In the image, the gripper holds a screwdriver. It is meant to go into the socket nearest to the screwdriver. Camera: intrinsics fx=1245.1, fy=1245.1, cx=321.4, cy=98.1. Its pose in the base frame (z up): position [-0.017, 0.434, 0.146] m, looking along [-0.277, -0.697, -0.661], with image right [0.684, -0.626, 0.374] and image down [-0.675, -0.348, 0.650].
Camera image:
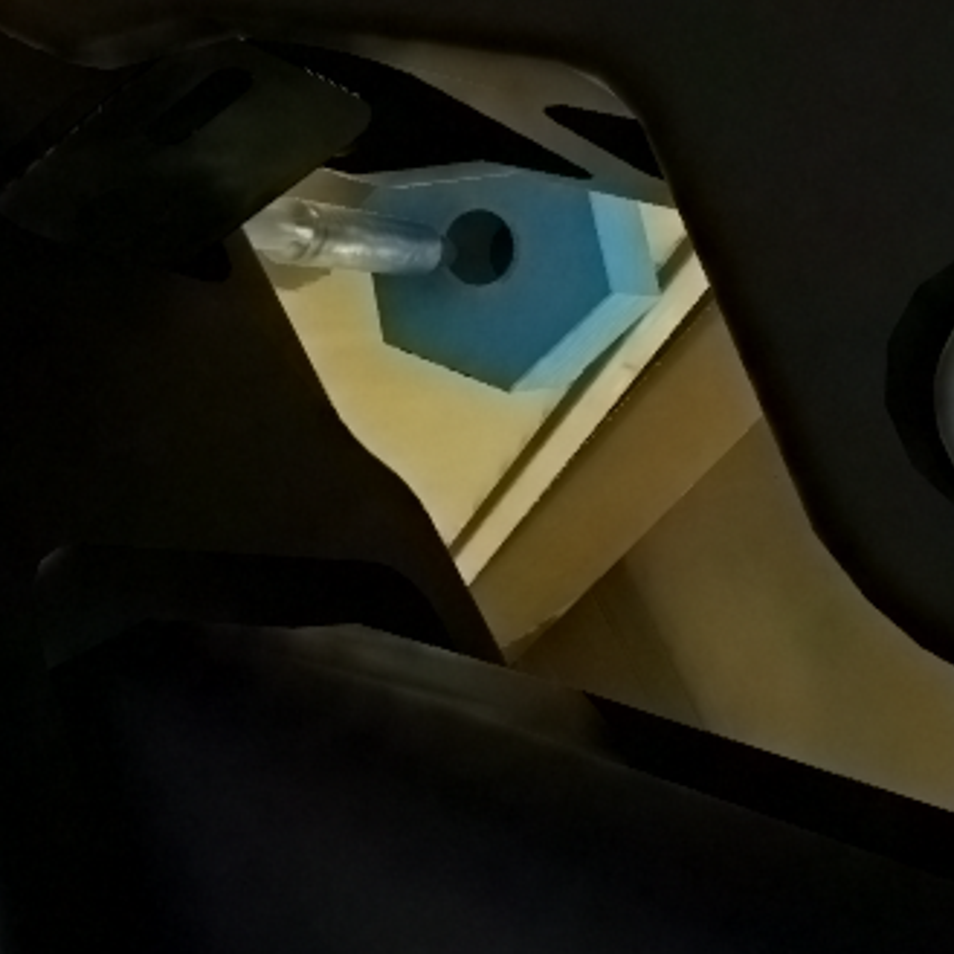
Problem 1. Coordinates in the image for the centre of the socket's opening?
[478, 247]

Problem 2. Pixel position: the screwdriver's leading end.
[453, 253]

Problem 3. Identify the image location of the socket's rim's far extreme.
[443, 242]

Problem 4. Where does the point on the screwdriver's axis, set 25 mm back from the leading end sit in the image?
[392, 245]

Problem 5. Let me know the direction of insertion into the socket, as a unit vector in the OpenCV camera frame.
[0.50, 0.16, 0.85]

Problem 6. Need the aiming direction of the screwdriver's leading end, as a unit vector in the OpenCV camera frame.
[0.49, 0.16, 0.86]

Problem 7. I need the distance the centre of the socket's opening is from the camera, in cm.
23.0 cm

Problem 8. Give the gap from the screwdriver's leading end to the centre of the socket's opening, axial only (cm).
0.1

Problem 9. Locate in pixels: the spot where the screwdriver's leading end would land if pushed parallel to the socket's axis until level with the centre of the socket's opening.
[456, 254]

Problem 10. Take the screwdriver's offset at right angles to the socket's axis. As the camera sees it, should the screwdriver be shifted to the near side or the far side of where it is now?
the near side

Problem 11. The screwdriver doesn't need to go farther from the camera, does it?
No, it doesn't.

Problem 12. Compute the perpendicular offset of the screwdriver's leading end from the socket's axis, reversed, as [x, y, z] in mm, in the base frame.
[4.1, -0.5, 1.7]

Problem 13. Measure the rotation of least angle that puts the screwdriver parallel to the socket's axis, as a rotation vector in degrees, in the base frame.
[0, 0, 1]

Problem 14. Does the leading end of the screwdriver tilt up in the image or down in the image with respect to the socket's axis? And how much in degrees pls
0.4° down
